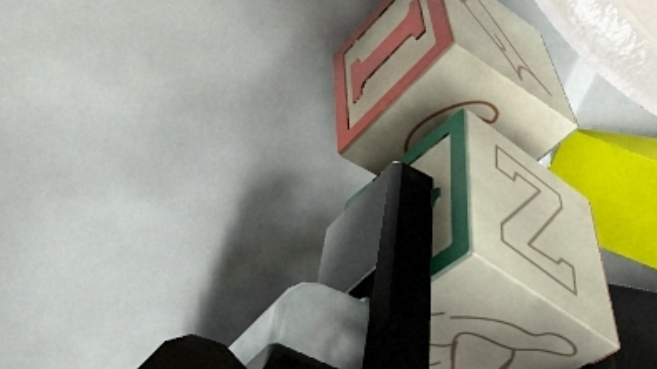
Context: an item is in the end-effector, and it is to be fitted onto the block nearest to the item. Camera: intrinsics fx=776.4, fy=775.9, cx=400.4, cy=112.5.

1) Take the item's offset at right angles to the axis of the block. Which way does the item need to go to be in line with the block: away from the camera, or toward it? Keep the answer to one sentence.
It needs to go toward the camera.

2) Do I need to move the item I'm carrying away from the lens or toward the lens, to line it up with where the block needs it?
I need to move it toward the lens.

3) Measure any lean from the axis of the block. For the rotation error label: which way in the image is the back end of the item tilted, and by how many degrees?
Left, 7°

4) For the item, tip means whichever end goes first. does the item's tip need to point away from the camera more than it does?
no

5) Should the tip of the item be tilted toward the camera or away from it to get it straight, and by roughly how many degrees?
Toward the camera, 2°

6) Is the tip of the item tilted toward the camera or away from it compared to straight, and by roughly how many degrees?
Away from the camera, 2°
